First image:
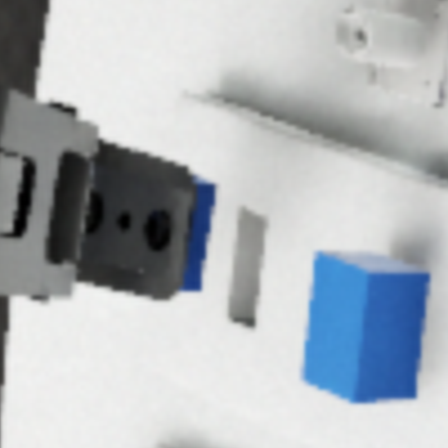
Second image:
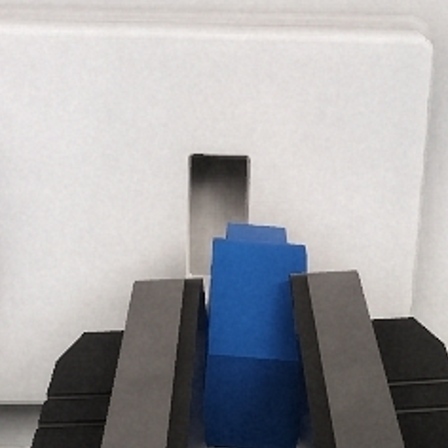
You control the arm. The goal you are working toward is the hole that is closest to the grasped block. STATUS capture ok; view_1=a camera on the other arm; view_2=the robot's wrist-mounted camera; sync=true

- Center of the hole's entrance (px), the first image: (246, 268)
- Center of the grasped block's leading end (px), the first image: (196, 231)
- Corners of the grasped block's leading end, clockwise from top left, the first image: (193, 171), (218, 184), (201, 291), (176, 278)
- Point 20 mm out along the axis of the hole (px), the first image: (166, 265)
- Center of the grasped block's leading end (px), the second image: (249, 299)
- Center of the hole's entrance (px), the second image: (217, 231)
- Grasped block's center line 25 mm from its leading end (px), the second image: (252, 401)
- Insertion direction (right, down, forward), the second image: [0.01, -0.32, 0.95]
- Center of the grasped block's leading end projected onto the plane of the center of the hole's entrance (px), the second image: (247, 269)
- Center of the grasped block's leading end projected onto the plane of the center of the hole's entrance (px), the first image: (235, 233)
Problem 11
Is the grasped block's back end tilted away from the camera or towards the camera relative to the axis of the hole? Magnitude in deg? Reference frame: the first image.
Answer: Towards, 0.6°
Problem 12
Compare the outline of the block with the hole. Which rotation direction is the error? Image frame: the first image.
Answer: Clockwise
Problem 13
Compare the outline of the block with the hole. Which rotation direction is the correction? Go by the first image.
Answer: Counterclockwise
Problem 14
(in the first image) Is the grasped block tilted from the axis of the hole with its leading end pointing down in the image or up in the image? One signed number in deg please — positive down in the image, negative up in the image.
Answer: -0.3
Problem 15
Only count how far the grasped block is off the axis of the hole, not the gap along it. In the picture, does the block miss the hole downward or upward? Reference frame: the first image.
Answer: It misses upward in the picture.
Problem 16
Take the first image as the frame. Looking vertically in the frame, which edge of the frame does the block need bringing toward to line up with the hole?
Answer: The bottom edge
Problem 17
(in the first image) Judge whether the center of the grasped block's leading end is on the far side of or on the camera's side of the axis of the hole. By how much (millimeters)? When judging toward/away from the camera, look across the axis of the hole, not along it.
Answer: Far side, 3 mm
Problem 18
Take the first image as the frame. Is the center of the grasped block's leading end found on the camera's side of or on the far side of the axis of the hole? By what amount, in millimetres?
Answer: Far side, 3 mm
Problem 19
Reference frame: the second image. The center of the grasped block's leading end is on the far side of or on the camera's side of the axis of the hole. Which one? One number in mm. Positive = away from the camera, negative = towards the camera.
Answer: 5
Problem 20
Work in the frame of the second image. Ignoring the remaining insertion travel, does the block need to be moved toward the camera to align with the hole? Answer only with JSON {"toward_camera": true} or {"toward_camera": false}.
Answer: {"toward_camera": true}
